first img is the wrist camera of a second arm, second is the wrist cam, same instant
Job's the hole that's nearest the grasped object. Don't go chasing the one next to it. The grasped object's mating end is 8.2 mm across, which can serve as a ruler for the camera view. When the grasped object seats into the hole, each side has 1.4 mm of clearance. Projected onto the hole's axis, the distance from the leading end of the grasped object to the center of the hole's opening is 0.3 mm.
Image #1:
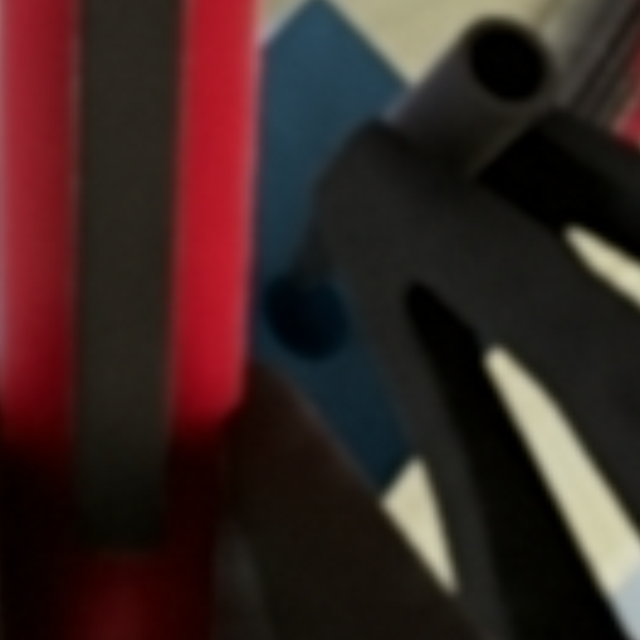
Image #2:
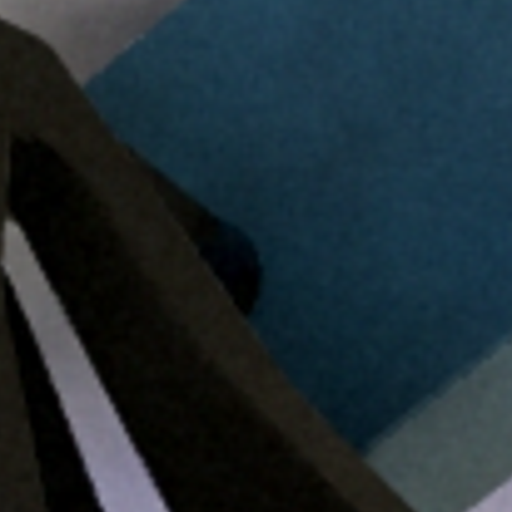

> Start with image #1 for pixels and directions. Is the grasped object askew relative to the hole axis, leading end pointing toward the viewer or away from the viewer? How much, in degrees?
11° away
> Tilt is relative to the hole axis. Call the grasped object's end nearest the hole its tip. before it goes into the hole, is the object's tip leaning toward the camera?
no
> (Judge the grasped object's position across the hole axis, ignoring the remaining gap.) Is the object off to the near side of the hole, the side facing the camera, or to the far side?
far
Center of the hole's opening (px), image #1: (305, 315)
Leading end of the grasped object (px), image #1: (297, 277)
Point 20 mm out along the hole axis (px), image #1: (413, 242)
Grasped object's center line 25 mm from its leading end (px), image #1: (389, 184)
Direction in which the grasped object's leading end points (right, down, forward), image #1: [-0.33, 0.56, 0.76]
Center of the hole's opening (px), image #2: (201, 282)
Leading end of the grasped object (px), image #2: (205, 230)
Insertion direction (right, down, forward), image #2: [0.50, 0.43, 0.76]
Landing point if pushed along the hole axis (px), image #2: (207, 231)
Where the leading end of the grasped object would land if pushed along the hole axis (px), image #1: (295, 278)
